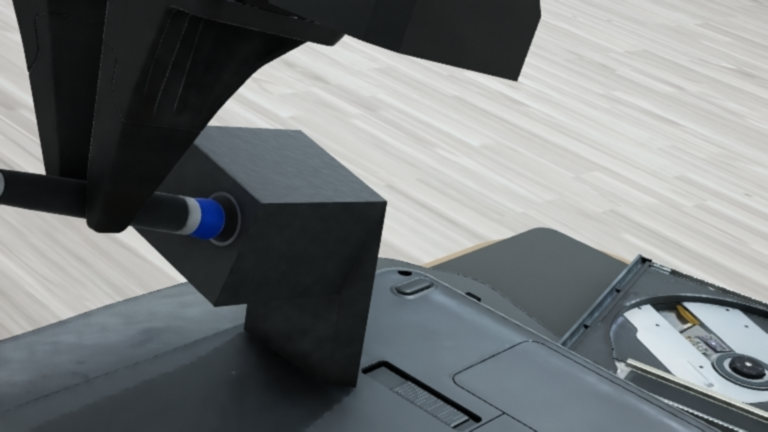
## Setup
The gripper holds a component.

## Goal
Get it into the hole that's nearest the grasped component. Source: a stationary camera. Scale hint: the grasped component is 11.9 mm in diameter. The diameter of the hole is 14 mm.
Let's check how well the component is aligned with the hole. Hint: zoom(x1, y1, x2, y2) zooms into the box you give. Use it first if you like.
zoom(110, 140, 260, 290)
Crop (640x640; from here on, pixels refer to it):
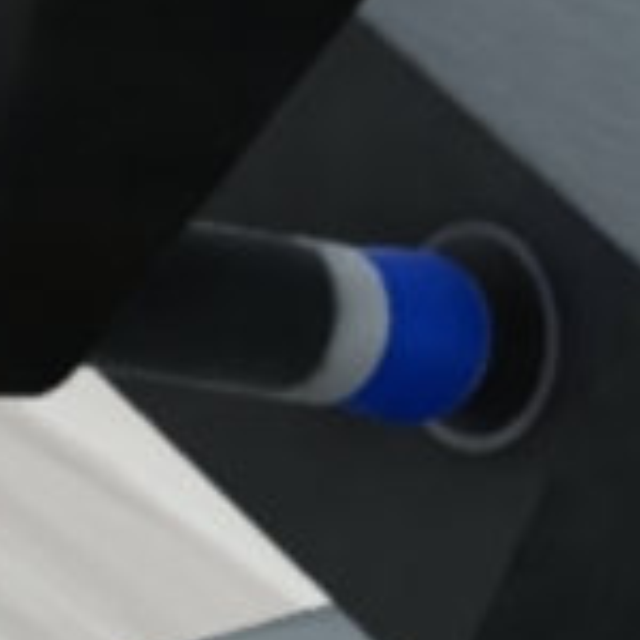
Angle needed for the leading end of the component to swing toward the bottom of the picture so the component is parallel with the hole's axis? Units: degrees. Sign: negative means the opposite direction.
-7
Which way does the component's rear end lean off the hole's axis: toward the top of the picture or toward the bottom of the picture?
up
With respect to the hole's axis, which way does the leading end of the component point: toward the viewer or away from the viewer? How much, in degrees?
6° away
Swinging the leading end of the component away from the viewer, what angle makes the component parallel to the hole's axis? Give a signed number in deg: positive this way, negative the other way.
-6
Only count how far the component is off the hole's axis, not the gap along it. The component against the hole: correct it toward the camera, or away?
away
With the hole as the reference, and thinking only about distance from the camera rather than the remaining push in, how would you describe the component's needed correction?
Further from the camera
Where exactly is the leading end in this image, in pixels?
(436,341)
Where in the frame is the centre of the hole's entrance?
(473,335)
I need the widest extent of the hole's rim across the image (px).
203
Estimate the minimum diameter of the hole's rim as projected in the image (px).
145
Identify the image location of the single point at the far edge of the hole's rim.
(401,337)
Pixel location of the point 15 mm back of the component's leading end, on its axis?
(293,318)
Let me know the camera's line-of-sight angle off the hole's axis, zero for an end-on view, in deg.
45
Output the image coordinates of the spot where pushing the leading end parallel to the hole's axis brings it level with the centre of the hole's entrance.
(481,340)
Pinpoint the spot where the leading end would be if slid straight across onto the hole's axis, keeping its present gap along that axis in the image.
(428,337)
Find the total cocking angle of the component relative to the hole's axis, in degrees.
9
